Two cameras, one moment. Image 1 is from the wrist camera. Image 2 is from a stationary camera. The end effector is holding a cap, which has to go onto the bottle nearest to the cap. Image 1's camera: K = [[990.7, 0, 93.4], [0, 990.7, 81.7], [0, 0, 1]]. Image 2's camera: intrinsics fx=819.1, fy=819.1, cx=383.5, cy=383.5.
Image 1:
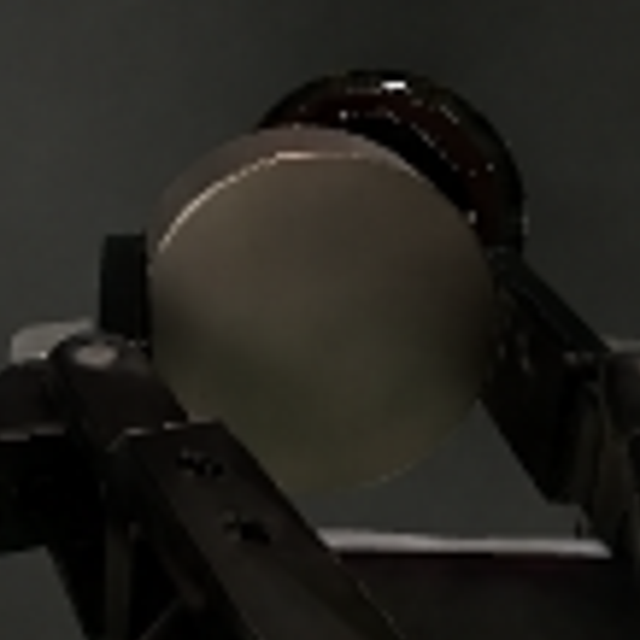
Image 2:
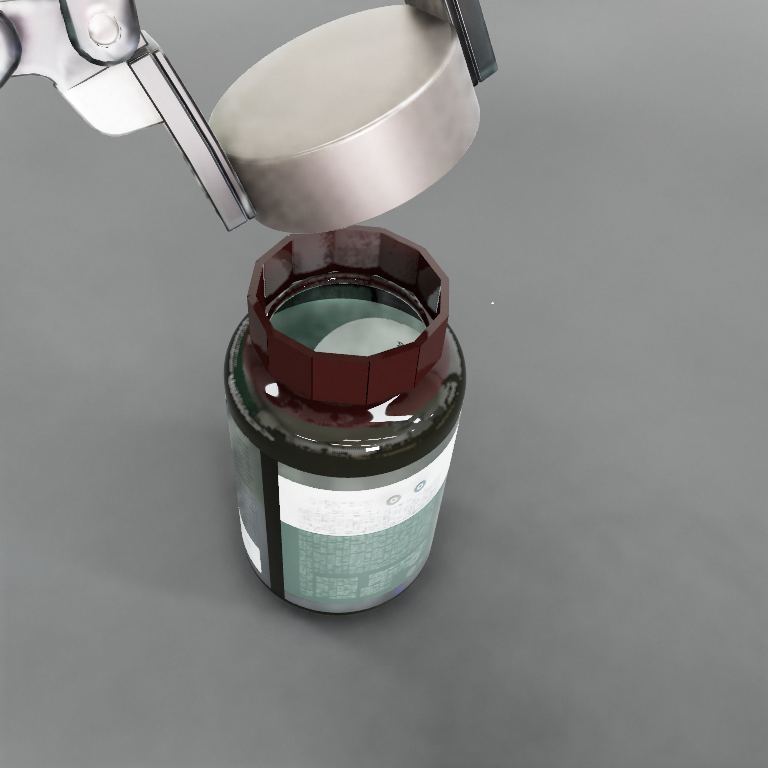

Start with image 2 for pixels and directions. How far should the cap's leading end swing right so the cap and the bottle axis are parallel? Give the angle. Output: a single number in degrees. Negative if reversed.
-25
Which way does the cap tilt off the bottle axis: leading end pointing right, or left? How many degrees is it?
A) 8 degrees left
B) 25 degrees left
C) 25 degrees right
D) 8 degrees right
C
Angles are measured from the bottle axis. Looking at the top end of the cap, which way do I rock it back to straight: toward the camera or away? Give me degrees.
Toward the camera, 3°
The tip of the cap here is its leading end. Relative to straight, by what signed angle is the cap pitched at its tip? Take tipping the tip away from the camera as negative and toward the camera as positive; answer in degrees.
+3°
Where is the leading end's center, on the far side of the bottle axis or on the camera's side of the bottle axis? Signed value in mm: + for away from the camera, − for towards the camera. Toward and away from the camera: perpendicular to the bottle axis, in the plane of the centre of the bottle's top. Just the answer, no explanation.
10.8
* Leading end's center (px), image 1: (295, 284)
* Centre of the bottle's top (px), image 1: (353, 219)
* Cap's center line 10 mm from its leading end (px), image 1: (306, 308)
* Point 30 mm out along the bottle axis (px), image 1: (331, 230)
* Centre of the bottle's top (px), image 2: (350, 287)
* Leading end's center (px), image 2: (359, 151)
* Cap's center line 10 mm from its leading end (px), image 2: (341, 111)
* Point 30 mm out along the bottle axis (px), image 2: (355, 181)
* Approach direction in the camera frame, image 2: [-0.07, 0.65, 0.76]
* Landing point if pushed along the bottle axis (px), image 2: (353, 257)
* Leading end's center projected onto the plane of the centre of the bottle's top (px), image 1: (323, 265)
